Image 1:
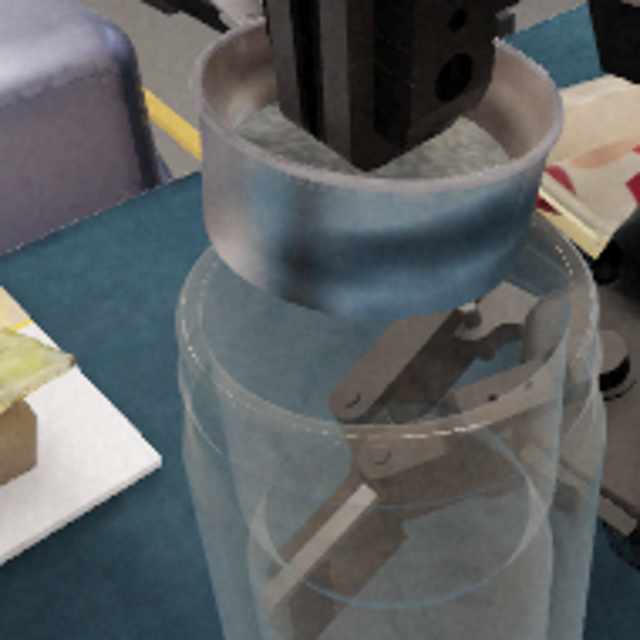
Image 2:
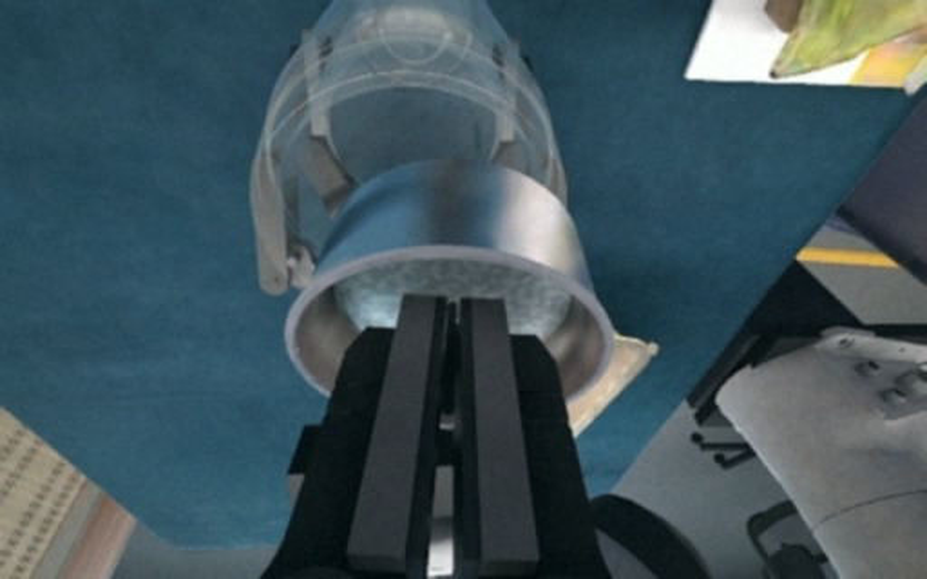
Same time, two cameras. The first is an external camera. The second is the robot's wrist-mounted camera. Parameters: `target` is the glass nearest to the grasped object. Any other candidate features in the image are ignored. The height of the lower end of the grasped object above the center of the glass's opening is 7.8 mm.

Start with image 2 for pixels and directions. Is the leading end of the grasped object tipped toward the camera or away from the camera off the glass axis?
Toward

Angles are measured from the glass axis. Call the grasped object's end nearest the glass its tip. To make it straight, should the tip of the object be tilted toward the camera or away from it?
The tip should be tilted 6° away from the camera.

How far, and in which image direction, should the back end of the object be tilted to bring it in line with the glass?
6° to the right

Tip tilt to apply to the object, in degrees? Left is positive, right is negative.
+6°

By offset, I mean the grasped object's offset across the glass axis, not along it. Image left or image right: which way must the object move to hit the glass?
Image left
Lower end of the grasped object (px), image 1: [365, 215]
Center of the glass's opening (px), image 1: [385, 287]
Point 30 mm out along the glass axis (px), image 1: [375, 107]
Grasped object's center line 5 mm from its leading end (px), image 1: [368, 186]
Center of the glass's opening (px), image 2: [415, 230]
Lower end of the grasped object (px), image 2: [454, 266]
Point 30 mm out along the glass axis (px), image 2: [415, 347]
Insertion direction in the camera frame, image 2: [-0.08, -0.68, 0.73]
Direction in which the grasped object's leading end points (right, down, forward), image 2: [0.02, -0.76, 0.65]
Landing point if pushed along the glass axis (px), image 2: [451, 242]
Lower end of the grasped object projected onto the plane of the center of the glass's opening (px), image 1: [368, 257]
